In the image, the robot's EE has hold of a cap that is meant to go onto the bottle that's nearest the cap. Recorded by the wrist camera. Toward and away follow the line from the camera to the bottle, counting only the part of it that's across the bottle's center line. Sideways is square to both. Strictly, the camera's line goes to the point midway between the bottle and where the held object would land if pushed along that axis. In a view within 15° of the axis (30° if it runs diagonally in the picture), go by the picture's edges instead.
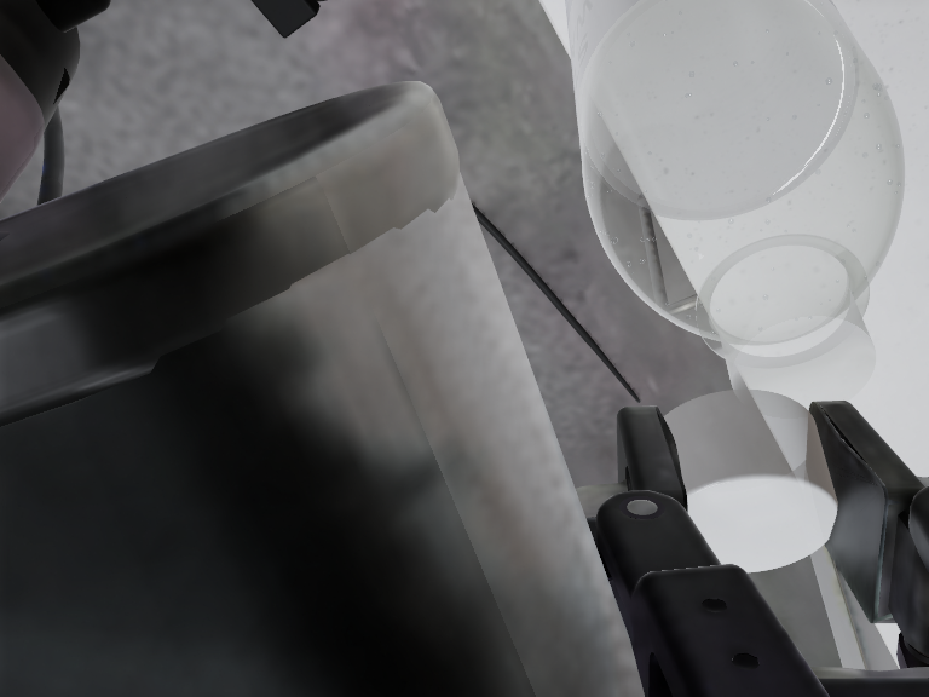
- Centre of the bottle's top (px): (782, 308)
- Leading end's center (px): (730, 443)
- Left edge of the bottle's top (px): (698, 331)
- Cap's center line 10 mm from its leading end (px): (740, 490)
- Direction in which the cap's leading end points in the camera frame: [0.03, -0.72, 0.69]
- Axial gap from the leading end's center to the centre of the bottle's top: 30 mm
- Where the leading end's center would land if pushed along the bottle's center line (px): (705, 333)
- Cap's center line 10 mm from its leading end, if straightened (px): (740, 487)
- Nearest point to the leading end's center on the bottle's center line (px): (818, 419)
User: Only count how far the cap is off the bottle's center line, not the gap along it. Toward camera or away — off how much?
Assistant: 1 mm away from the camera.
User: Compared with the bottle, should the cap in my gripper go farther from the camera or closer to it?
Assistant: It should go closer to the camera.
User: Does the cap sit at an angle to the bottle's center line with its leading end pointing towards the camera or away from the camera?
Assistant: Towards
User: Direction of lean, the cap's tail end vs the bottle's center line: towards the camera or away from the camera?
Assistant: Away
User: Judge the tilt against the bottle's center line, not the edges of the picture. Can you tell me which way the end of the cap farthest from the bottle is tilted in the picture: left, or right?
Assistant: Left
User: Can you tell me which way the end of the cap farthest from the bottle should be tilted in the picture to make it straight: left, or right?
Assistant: Right
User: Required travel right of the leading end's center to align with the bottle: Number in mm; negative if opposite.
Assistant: 15
